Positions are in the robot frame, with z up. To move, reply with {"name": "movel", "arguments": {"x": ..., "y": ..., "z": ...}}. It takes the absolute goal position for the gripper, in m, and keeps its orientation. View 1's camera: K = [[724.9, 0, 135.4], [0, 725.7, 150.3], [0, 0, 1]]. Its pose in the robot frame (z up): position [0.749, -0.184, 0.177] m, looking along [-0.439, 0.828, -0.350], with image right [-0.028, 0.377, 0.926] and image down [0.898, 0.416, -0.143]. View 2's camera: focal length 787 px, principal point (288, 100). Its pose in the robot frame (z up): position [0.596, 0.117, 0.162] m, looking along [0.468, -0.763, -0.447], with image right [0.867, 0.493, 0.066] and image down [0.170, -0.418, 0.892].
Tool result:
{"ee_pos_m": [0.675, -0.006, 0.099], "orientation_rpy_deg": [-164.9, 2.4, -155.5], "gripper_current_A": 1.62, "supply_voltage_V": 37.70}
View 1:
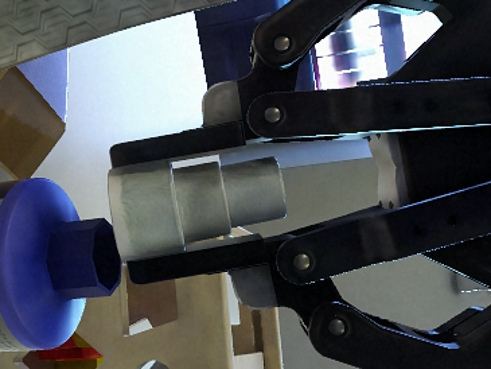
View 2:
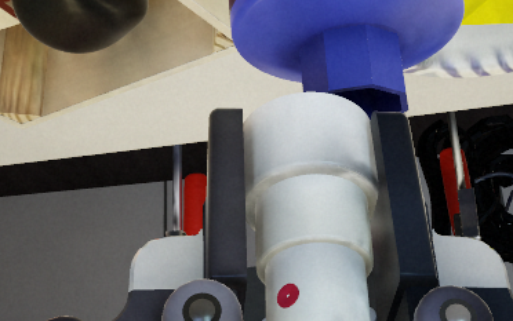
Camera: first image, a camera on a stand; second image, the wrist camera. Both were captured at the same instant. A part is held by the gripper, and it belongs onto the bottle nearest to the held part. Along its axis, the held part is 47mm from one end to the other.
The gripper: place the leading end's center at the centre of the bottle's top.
{"name": "movel", "arguments": {"x": 0.684, "y": 0.000, "z": 0.094}}

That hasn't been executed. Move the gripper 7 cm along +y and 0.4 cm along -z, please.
{"name": "movel", "arguments": {"x": 0.675, "y": 0.064, "z": 0.095}}
